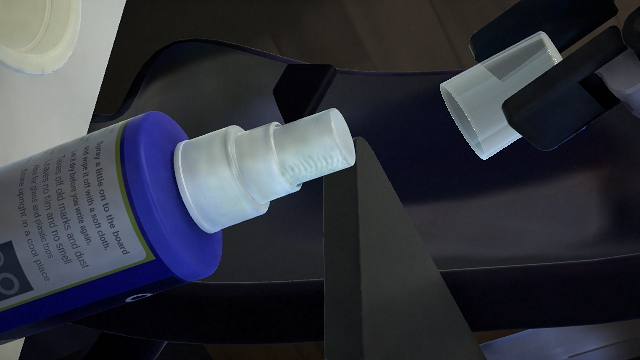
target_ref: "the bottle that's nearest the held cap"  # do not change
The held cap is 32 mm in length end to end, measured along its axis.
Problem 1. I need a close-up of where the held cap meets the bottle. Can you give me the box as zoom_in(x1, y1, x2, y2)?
zoom_in(240, 0, 600, 360)
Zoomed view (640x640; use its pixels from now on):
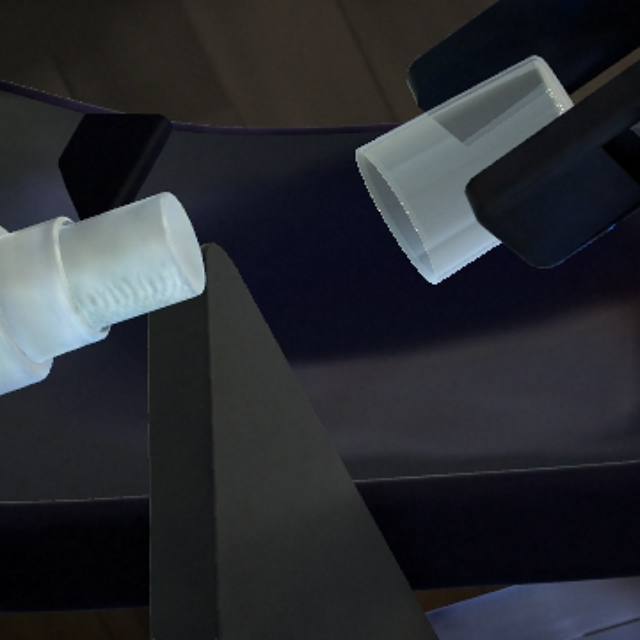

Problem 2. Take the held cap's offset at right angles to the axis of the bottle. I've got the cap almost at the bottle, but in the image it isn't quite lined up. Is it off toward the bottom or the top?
bottom

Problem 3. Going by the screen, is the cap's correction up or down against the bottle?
The correction is up on the screen.

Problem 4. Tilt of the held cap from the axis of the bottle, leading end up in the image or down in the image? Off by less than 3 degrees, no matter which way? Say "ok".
down

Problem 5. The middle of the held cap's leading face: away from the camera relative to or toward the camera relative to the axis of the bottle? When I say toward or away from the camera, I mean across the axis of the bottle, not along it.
away

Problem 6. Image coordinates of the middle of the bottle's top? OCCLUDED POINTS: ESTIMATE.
(185, 242)

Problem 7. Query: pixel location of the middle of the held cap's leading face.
(396, 217)

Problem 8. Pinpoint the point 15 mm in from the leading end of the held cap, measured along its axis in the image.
(479, 168)

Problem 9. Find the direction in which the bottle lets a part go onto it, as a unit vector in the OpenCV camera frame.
[-0.91, 0.32, 0.27]

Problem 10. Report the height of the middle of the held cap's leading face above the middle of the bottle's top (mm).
32.7 mm

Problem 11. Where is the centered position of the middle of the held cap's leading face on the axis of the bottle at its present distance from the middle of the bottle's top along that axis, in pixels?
(378, 173)

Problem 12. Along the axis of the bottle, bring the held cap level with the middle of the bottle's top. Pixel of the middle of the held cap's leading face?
(204, 284)

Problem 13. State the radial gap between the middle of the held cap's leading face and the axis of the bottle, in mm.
7.7 mm

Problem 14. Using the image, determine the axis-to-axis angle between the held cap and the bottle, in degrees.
10.9 degrees
